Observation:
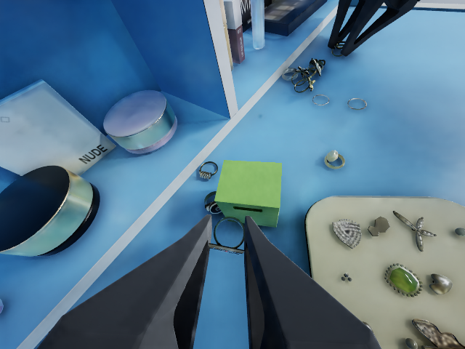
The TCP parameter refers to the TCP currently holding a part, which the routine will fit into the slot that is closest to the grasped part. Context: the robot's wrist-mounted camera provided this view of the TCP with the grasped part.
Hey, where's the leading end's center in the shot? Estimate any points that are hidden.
[232, 217]
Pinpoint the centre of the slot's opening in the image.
[247, 209]
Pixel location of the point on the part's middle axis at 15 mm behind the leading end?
[228, 241]
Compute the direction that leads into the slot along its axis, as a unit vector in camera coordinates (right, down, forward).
[0.17, -0.86, 0.48]
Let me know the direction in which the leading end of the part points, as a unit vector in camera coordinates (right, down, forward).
[0.18, -0.86, 0.48]
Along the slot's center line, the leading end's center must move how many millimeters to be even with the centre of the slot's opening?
9 mm
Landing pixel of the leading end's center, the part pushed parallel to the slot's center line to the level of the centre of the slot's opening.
[234, 203]
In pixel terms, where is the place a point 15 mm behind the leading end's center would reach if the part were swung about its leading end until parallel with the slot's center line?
[228, 241]
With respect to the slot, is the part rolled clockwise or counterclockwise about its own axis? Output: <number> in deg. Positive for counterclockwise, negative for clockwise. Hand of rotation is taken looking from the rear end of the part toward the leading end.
-14
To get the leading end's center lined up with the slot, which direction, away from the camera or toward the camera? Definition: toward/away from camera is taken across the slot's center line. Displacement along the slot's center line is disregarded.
Away
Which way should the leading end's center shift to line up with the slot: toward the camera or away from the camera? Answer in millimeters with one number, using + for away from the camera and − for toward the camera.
6
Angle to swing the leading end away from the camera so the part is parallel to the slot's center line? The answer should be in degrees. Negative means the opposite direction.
0
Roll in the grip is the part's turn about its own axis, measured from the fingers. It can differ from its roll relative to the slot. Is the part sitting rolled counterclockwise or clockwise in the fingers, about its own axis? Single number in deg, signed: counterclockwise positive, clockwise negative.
-3
